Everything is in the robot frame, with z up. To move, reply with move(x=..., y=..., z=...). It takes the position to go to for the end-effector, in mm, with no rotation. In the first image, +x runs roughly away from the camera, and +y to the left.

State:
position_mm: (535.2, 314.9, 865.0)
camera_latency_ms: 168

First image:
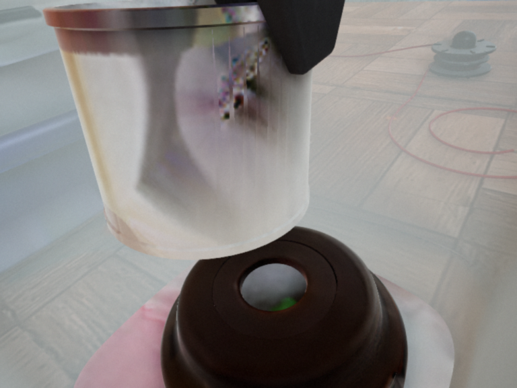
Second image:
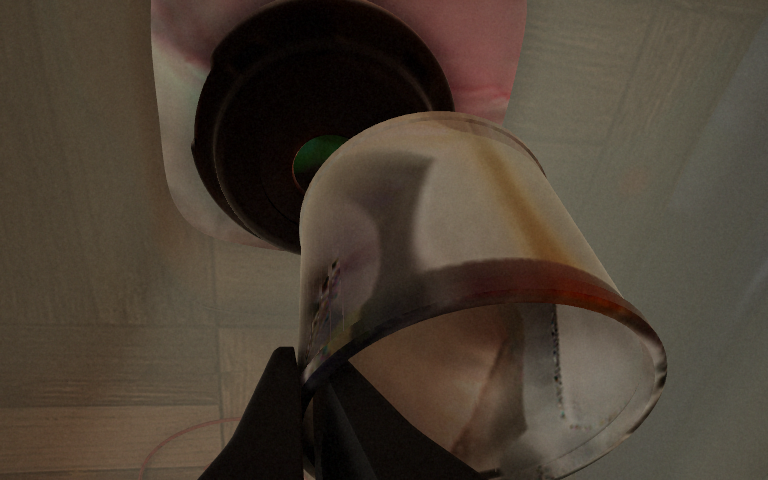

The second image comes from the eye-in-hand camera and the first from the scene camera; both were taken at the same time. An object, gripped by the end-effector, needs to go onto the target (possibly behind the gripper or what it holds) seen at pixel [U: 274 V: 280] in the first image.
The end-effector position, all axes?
(535.2, 314.9, 865.0)
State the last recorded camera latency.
168 ms
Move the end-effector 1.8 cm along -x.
move(x=517.2, y=314.9, z=865.0)
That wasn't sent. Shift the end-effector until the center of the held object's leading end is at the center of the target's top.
move(x=518.1, y=299.4, z=839.0)
